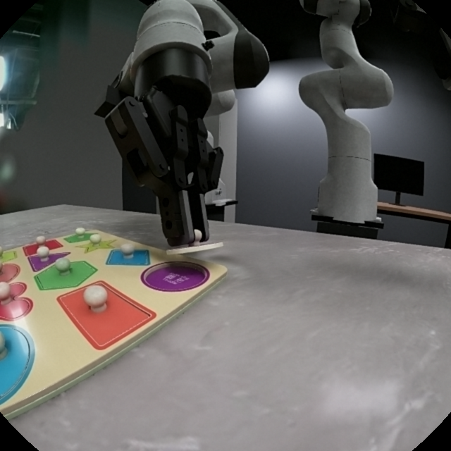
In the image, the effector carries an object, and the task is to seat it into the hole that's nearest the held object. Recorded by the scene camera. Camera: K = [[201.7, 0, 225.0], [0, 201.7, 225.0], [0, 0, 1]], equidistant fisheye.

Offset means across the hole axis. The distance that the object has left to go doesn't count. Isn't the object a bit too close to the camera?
No

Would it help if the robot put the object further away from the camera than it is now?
No

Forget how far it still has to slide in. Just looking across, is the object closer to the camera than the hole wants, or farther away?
farther away

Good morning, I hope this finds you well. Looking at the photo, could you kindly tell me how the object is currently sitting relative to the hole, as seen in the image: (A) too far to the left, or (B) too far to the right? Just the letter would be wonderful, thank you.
B

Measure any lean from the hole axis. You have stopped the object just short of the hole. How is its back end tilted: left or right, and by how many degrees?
Left, 7°

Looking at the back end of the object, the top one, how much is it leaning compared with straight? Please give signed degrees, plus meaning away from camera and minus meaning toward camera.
+17°

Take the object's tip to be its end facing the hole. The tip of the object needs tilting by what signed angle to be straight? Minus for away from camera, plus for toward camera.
-17°
